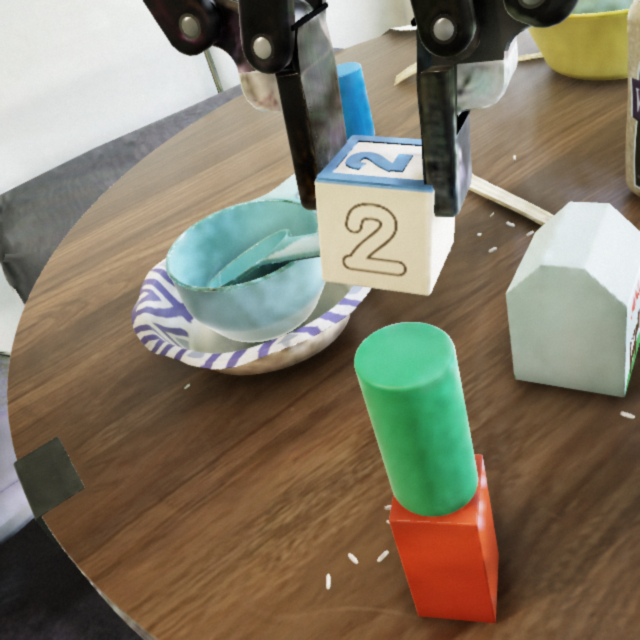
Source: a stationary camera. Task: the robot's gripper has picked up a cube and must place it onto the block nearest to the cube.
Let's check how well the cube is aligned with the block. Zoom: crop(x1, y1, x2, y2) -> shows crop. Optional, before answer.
crop(220, 60, 600, 440)
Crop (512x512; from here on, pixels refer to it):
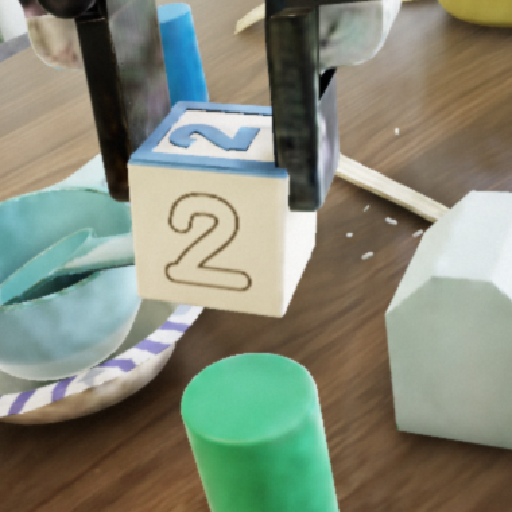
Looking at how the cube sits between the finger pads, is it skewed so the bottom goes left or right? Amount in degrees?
left, 5°
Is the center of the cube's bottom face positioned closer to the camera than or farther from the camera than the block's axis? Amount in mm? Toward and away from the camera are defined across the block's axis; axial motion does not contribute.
farther, 17.2 mm
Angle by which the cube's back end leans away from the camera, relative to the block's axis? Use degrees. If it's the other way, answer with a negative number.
3
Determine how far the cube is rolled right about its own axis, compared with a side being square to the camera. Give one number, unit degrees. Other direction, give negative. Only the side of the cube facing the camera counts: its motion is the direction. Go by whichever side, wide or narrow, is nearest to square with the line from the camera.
-16
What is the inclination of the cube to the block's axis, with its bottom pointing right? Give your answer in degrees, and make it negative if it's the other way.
-10
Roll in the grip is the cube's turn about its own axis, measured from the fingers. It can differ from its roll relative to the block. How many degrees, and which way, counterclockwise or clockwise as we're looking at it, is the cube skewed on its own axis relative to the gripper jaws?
2 degrees counterclockwise
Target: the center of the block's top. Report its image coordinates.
(246, 393)
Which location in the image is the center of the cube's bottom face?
(228, 271)
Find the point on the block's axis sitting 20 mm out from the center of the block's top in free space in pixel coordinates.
(229, 319)
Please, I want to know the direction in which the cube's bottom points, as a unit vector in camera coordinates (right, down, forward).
[0.07, 0.82, 0.57]
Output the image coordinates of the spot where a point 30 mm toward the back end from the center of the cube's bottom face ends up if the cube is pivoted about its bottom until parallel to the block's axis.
(200, 145)
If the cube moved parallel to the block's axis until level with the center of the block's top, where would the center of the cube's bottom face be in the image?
(244, 342)
